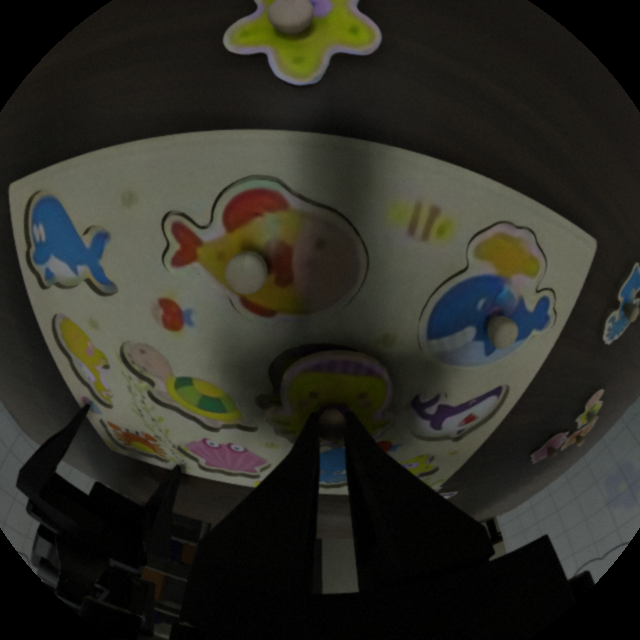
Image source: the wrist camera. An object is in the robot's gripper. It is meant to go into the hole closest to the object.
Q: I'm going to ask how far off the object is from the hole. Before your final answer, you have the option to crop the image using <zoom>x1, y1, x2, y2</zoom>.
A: <zoom>250, 280, 500, 530</zoom>
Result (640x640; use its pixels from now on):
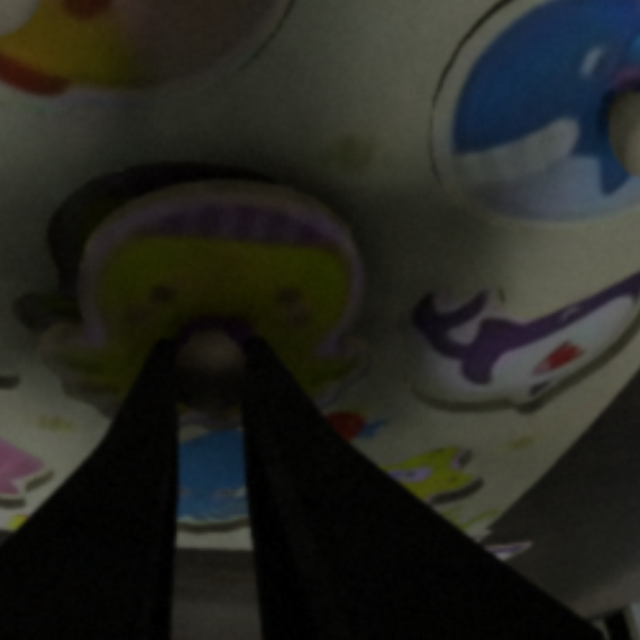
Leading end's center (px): (213, 327)
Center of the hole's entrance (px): (181, 301)
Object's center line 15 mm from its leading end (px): (217, 393)
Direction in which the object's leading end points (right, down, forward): [-0.01, -0.43, 0.90]
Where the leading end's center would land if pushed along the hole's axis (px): (212, 301)
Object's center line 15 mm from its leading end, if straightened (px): (217, 398)
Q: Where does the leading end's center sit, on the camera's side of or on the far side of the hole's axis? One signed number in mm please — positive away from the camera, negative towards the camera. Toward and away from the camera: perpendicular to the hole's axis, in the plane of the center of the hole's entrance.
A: 0.4
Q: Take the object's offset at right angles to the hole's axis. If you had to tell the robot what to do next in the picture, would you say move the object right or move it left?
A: I'd say move it left.
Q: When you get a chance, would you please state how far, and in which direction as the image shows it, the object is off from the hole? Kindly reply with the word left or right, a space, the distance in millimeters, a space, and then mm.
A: right 5.5 mm
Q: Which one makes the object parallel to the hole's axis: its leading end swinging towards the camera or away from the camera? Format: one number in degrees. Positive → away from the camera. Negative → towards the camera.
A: -6
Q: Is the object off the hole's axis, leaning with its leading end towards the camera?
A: No
